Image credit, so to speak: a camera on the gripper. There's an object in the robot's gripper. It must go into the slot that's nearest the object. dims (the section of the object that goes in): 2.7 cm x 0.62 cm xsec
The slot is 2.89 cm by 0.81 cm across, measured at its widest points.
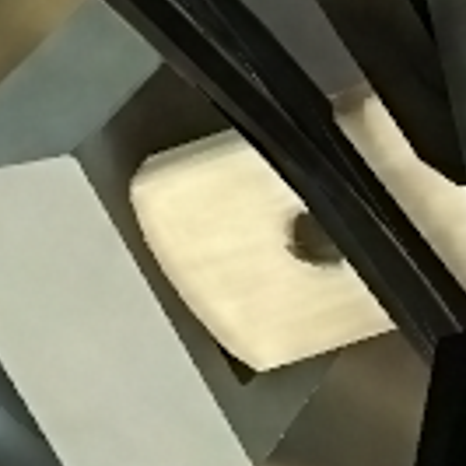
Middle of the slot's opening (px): [203, 267]
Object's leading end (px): [180, 272]
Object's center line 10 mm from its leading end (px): [248, 248]
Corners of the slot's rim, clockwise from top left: [162, 143], [276, 345], [243, 391], [125, 185]
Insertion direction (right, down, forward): [-0.81, 0.20, 0.55]

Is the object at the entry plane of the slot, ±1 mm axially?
Yes
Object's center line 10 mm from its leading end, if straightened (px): [248, 263]
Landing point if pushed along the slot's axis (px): [176, 273]

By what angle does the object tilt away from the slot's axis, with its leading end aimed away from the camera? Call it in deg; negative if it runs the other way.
-2

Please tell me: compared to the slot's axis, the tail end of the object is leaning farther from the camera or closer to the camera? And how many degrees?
Farther, 2 degrees

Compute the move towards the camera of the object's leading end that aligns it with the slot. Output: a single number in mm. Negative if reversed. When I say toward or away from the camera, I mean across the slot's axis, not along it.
-4.6

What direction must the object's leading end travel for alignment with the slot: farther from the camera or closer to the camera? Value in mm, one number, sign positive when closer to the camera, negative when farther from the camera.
-4.6
